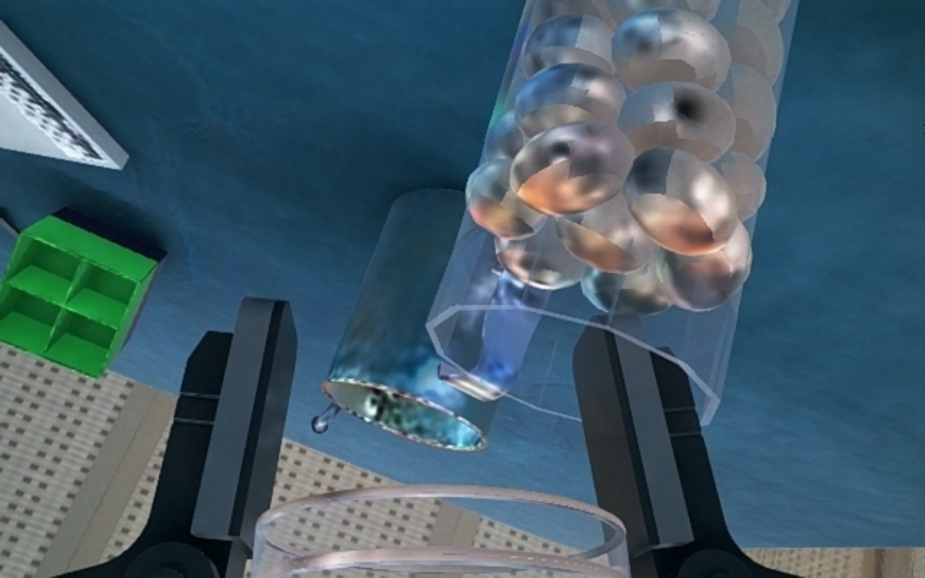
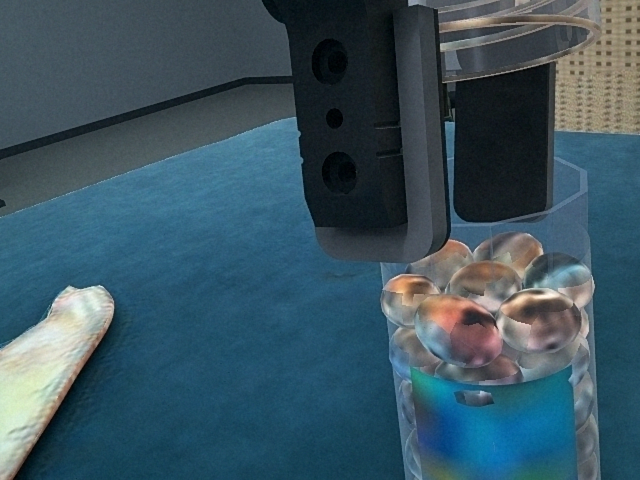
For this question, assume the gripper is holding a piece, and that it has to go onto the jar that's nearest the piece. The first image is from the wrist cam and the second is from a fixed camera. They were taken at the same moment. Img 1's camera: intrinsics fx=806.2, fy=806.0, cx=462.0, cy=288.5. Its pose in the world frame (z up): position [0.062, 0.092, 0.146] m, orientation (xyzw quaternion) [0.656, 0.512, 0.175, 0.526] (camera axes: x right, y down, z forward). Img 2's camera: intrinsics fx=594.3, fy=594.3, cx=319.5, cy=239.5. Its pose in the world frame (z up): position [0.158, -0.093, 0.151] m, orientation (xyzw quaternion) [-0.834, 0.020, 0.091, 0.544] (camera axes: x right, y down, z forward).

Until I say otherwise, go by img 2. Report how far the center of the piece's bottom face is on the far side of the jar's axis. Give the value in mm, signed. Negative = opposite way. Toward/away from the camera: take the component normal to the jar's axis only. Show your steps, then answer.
Img 2: leading end at [448, 62], jar at [475, 184]
Img 1: leading end at [441, 532], jar at [566, 374]
Let g be the gap along the axis, d the offset away from img 2's camera, and s the offset to the right in img 2
s ≈ -3.5 mm
In img 2 it looks 24.5 mm out along the axis: 0.94 g + 0.34 d = 24.5
In img 1 it looks -11.6 mm across the axis (right is positive): 0.96 d + 0.29 s = -11.6
Solving: g = 30.1 mm, d = -11.0 mm
=> -11.0
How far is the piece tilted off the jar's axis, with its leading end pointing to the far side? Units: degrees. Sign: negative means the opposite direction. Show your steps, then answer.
If it were straight, the piece would be seen about 81° from end-on
It's seen about 100° from end-on
Its tail end leans 100 - 81 = 19° to the far side, so its leading end points to the near side
=> -19
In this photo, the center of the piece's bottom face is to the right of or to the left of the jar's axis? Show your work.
Leading end at [448, 62], jar at [475, 184]
Gap along the axis ≈ 30.0 mm
Pushed straight on, it lands at [460, 203]
Its miss has a component of 16.0 px left
Scale that way ≈ 4.59 px/mm
Offset = 16.0 / 4.59 = 3.5 mm
=> Left
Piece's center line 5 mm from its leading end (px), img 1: [440, 567]
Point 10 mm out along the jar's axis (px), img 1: [550, 432]
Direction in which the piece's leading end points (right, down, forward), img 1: [0.01, -0.87, 0.49]
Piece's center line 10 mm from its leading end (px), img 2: [444, 10]
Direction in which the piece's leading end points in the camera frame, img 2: [0.09, 0.99, 0.09]
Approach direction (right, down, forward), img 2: [0.17, 0.90, 0.39]
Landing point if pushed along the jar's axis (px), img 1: [499, 354]
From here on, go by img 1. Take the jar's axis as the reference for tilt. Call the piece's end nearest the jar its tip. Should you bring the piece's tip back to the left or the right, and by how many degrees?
The right, 17°
